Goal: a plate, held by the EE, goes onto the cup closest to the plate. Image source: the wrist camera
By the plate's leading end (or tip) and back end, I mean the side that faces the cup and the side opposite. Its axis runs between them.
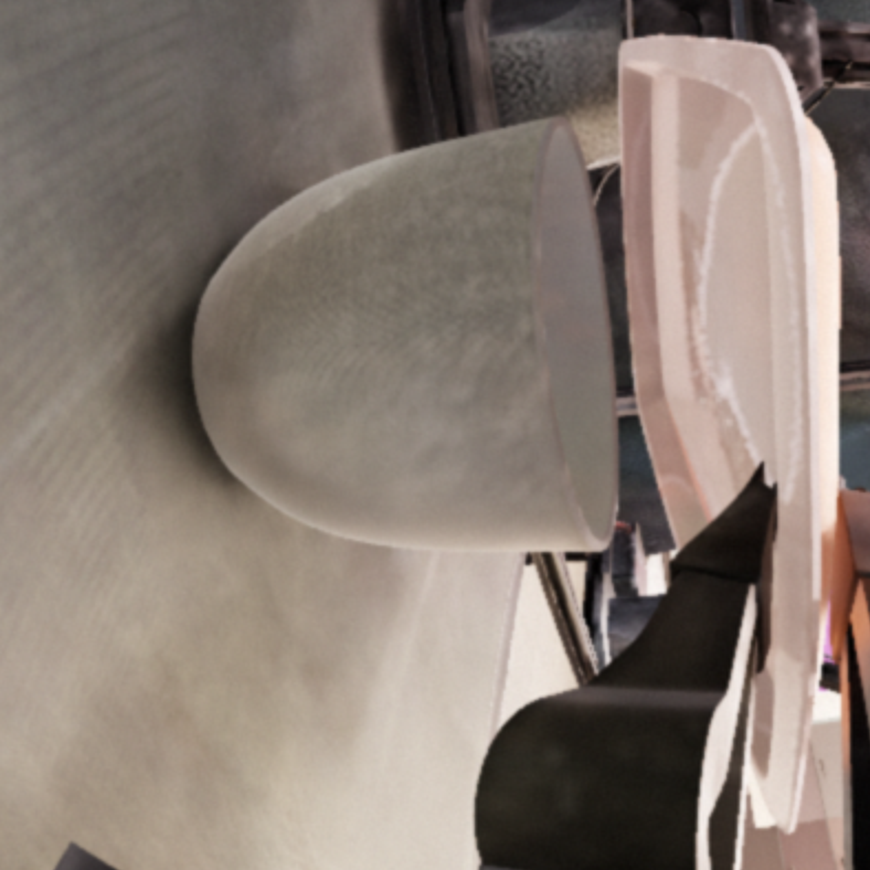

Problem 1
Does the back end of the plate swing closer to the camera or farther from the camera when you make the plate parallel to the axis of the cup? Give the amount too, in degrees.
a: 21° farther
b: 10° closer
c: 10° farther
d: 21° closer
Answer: b
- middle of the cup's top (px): (587, 331)
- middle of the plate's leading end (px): (661, 332)
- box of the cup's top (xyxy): [538, 116, 620, 551]
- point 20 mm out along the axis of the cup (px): (656, 324)
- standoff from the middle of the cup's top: 22.2 mm
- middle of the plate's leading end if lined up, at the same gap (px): (663, 323)
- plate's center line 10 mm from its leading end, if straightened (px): (699, 328)
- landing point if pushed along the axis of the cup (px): (576, 341)
